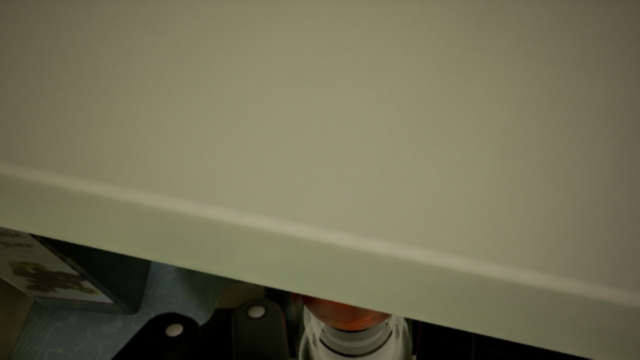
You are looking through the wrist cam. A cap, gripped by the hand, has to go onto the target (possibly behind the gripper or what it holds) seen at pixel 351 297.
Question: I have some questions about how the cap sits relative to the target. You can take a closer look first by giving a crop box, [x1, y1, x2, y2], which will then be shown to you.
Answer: [280, 170, 470, 360]
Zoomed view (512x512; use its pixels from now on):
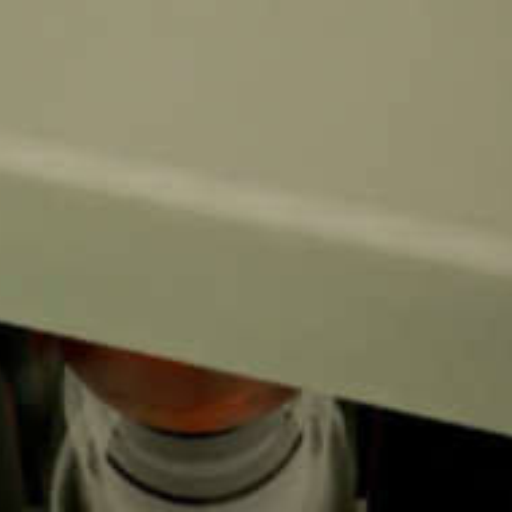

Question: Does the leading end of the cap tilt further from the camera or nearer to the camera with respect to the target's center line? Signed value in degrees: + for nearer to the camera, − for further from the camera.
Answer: 1.4

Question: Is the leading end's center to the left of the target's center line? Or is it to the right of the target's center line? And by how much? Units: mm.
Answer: 1 mm right

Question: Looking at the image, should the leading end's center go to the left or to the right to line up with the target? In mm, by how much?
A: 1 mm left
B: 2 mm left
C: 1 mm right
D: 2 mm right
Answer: A

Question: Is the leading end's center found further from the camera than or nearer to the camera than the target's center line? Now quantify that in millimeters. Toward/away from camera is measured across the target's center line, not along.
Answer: 4 mm further

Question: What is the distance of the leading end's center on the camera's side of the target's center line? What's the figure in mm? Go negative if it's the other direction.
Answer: -4
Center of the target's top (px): (193, 342)
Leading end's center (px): (194, 287)
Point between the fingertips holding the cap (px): (193, 184)
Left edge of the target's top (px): (73, 354)
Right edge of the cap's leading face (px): (343, 273)
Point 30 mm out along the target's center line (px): (183, 246)
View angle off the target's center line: 17.3 degrees
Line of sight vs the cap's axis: 20.4 degrees

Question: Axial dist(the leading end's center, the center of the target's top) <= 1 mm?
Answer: No
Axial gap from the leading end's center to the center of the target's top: 6 mm
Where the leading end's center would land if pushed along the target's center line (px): (196, 306)
